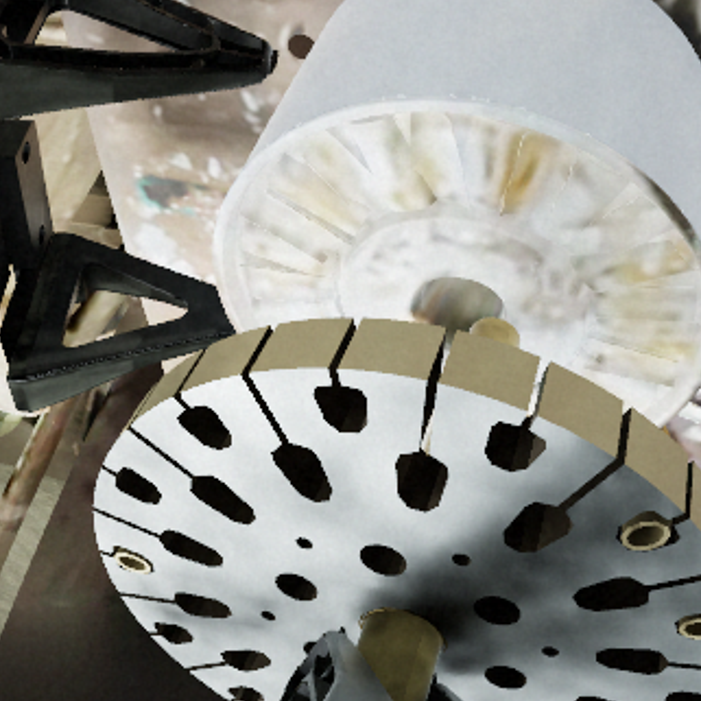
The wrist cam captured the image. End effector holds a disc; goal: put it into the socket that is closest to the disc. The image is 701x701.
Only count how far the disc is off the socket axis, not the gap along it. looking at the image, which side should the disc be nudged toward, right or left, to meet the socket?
left
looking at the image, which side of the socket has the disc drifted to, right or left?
right
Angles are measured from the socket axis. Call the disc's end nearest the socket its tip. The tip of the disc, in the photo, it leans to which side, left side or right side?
right
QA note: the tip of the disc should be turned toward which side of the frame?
Left
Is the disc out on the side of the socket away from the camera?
No
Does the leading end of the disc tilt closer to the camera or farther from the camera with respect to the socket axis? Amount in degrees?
Farther, 9.8°
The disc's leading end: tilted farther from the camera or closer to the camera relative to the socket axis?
Farther
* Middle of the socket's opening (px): (460, 313)
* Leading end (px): (494, 338)
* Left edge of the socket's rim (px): (412, 302)
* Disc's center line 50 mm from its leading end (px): (450, 480)
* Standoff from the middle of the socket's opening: 6.9 mm
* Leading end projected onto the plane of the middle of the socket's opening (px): (499, 318)
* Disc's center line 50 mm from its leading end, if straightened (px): (458, 506)
